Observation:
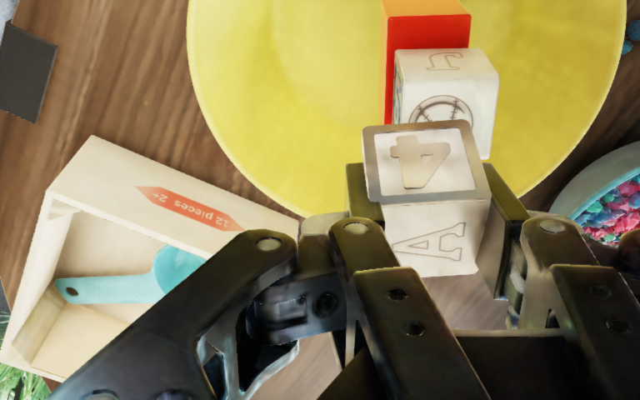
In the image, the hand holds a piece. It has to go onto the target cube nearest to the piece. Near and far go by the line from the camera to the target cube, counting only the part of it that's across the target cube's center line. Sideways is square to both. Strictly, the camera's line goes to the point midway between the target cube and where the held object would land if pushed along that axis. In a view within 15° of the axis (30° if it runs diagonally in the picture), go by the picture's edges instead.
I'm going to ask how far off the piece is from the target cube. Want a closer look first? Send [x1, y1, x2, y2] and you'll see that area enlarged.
[240, 0, 520, 280]
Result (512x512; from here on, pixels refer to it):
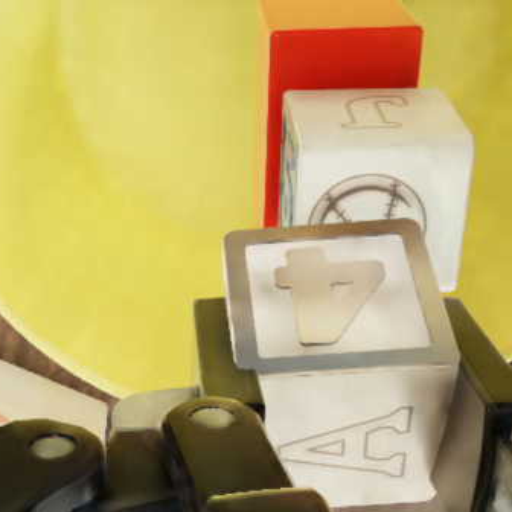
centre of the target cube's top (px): x=380, y=221
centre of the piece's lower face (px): x=316, y=297
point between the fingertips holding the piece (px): x=318, y=357
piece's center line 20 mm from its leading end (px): x=334, y=388
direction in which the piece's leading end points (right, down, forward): [-0.02, -0.71, 0.70]
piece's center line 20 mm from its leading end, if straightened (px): x=331, y=361
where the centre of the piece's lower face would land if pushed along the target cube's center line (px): x=301, y=233
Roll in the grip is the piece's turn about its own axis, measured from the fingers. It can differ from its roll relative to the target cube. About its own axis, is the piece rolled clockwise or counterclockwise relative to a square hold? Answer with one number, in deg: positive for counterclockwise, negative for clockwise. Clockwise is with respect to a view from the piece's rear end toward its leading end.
+6
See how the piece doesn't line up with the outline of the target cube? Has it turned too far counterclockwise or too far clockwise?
counterclockwise
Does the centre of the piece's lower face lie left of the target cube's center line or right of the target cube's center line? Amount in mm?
13.6 mm left
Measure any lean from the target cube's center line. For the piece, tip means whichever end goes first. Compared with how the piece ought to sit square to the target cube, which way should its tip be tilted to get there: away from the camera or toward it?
Away from the camera
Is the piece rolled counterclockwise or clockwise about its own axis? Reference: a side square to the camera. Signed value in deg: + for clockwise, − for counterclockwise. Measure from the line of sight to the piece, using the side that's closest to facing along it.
+10
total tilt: 15 degrees
